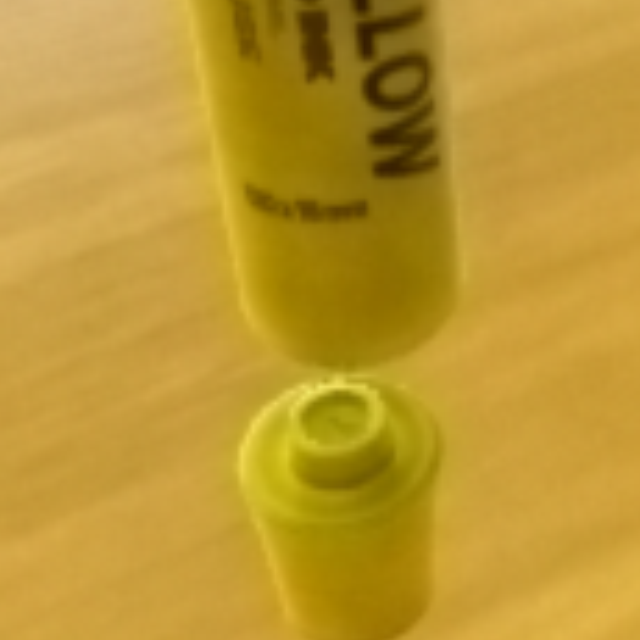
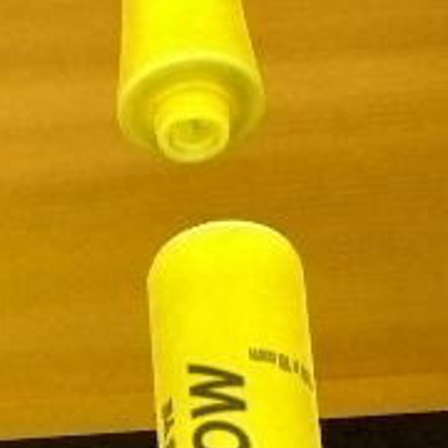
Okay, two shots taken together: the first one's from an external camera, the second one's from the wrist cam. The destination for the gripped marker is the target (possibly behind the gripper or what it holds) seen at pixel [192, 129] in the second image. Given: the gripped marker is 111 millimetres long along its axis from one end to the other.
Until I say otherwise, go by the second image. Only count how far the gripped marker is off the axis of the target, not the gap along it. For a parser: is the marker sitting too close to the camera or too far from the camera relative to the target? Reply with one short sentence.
It is too far from the camera.
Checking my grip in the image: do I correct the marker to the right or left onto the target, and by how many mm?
Left, 2 mm
